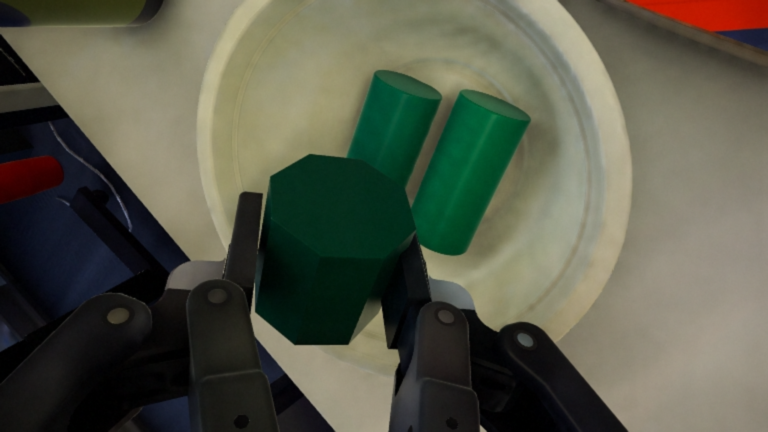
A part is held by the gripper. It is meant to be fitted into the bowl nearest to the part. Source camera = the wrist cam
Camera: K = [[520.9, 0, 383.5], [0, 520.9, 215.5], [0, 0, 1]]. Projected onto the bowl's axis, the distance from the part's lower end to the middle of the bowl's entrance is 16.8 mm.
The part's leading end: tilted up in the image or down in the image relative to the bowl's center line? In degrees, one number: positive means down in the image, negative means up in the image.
-11

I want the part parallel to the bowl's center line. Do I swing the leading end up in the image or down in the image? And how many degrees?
Down, 11°

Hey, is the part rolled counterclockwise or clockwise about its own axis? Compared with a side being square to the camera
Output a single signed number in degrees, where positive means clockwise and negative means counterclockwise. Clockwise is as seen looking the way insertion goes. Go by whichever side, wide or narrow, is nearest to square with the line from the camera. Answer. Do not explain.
-22

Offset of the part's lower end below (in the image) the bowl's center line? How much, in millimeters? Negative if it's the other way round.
5.6

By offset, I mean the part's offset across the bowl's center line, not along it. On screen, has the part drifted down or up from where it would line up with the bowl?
Down

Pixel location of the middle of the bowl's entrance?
[379, 187]

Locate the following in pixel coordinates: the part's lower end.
[366, 220]

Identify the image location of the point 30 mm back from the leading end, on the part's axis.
[303, 271]

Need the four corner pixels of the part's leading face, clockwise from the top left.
[358, 156], [409, 190], [374, 277], [331, 245]

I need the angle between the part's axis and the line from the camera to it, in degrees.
48°

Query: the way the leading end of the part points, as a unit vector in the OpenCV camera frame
[0.55, -0.46, 0.70]

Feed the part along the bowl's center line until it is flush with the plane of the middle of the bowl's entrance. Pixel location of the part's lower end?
[387, 204]
